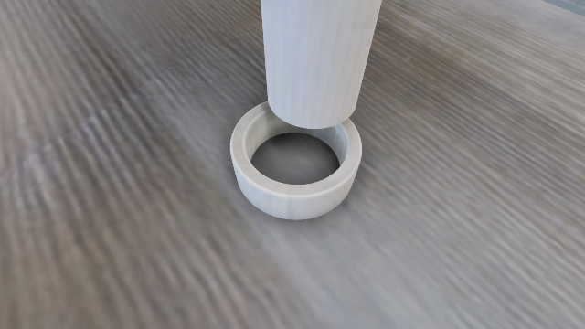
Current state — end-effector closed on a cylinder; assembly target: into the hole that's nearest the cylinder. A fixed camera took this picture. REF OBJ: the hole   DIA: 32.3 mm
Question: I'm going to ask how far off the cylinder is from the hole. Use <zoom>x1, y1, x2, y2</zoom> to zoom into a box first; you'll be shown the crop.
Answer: <zoom>120, 0, 410, 290</zoom>
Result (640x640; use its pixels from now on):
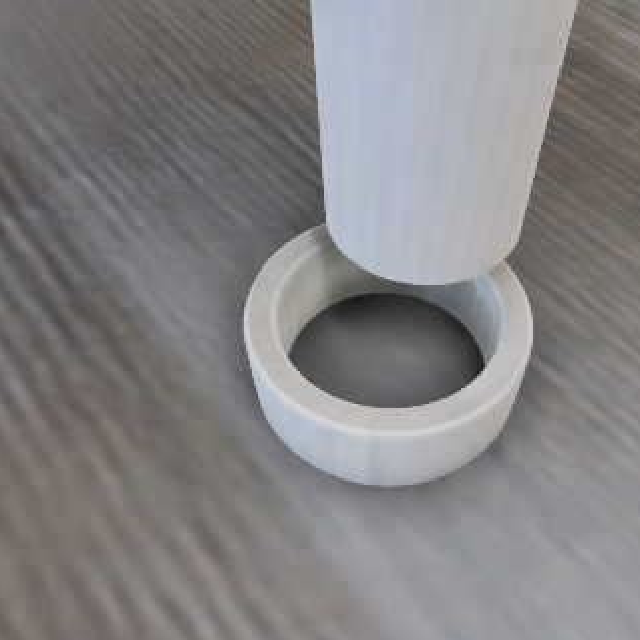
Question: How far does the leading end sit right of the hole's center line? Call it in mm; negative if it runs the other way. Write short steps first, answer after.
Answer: Leading end at (423, 214), hole at (388, 308)
Gap along the axis ≈ 4.0 mm
Pushed straight in, it lands at (421, 234)
Its miss has a component of 27.8 px right
Scale that way ≈ 6.56 px/mm
Offset = 27.8 / 6.56 = 4.2 mm
Answer: 4.2
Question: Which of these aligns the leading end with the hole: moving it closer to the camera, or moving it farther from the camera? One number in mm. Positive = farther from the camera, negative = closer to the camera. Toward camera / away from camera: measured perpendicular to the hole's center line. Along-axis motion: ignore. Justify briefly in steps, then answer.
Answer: Leading end at (423, 214), hole at (388, 308)
Gap along the axis ≈ 4.0 mm
Pushed straight in, it lands at (421, 234)
Its miss has a component of 76.3 px farther from the camera
Scale that way ≈ 4.78 px/mm
Offset = 76.3 / 4.78 = 16.0 mm
Answer: -16.0
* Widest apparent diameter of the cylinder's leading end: 195 px
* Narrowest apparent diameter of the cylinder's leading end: 127 px
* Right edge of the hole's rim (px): (504, 316)
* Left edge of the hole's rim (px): (273, 300)
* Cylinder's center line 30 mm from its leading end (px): (441, 10)
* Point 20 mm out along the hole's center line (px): (392, 199)
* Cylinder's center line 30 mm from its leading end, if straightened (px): (442, 13)
